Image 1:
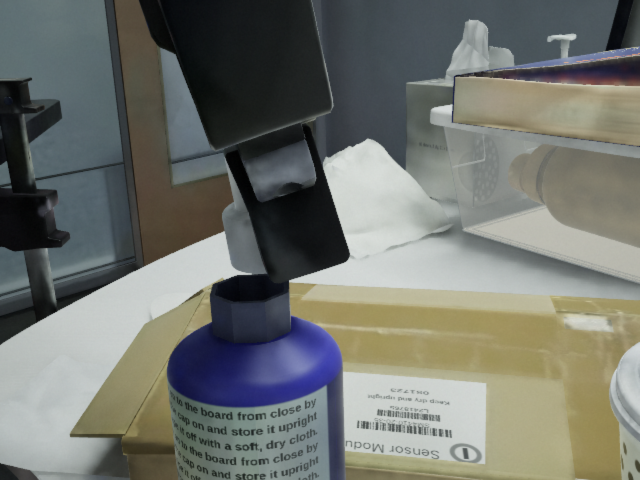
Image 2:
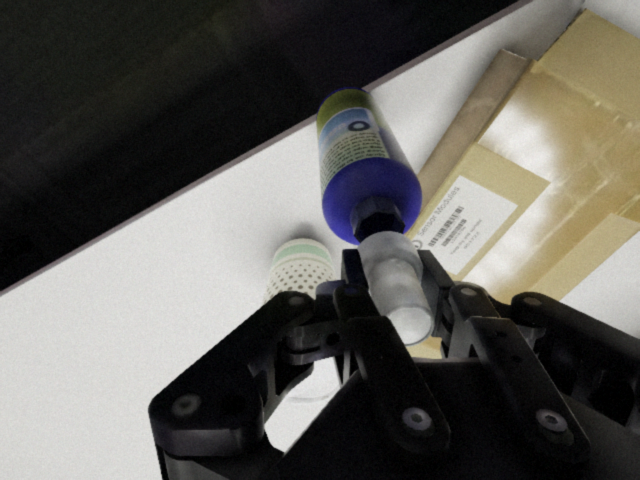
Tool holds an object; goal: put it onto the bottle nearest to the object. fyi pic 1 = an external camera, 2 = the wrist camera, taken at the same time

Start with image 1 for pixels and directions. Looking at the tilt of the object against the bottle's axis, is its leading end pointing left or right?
right
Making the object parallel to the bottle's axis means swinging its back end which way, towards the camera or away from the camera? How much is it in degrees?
away, 2 degrees
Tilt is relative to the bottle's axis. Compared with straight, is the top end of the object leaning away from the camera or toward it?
Toward
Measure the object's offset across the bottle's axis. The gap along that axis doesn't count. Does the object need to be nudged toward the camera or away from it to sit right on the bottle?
Toward it
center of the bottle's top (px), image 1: (250, 287)
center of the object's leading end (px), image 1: (281, 253)
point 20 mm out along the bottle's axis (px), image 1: (245, 219)
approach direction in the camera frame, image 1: [0.04, 0.95, 0.31]
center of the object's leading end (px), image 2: (384, 259)
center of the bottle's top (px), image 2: (379, 230)
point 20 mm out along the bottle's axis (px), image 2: (387, 258)
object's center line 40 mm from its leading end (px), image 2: (404, 316)
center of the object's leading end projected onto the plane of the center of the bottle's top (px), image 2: (381, 247)
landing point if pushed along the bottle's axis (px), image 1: (282, 281)
